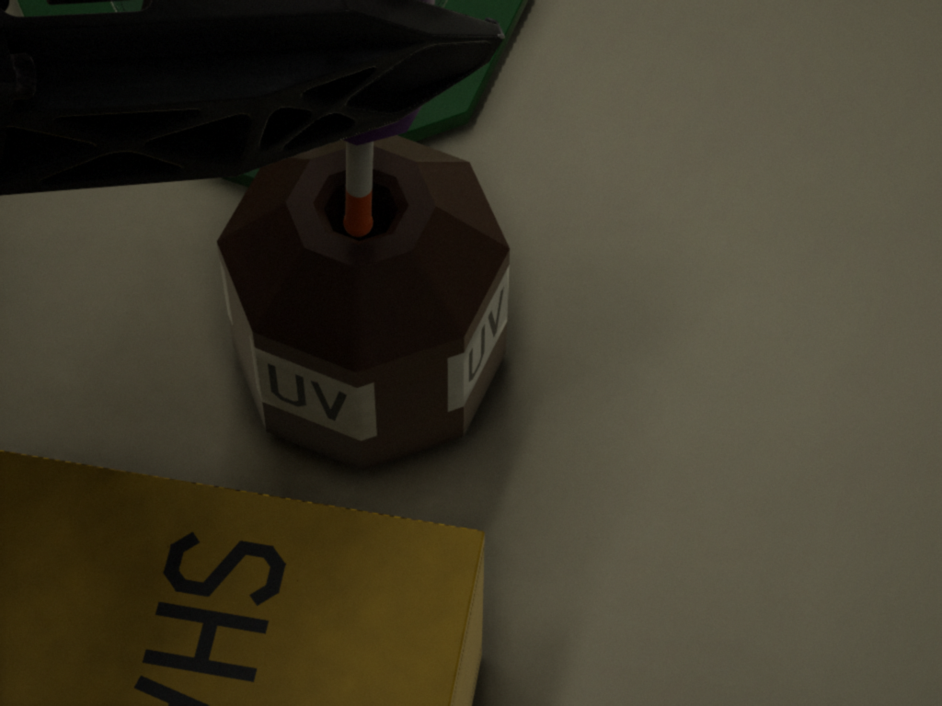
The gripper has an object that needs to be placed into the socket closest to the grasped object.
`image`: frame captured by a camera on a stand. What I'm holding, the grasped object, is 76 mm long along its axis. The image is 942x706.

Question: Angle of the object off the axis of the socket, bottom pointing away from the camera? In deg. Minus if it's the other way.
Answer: -0.4
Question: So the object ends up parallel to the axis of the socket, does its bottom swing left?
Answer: No
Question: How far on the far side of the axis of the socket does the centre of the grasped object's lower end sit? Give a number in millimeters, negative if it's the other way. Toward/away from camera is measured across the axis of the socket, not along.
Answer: -6
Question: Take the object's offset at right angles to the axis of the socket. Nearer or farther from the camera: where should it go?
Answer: farther
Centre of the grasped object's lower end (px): (357, 230)
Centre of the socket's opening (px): (360, 204)
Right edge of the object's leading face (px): (371, 229)
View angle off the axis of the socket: 33.6 deg
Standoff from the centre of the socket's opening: 2 mm
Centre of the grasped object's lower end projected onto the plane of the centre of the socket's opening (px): (358, 238)
